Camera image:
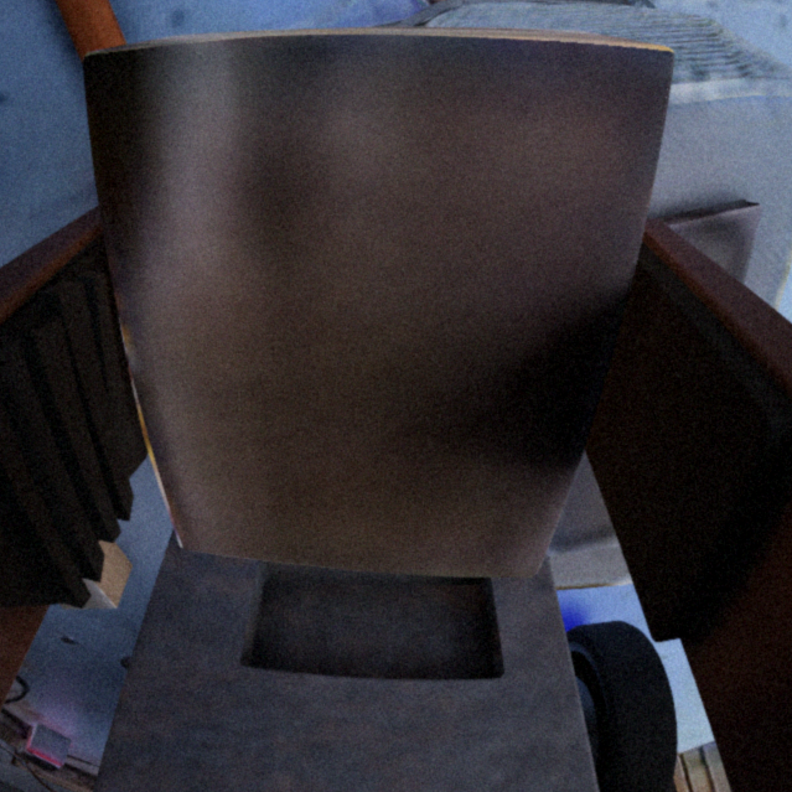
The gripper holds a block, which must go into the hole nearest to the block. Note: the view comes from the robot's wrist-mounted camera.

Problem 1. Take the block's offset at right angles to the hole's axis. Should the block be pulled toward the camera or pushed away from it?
pushed
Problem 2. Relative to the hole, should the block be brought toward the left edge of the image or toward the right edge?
It should be brought toward the right edge.
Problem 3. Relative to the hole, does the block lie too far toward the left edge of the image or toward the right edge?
It lies too far toward the left edge.
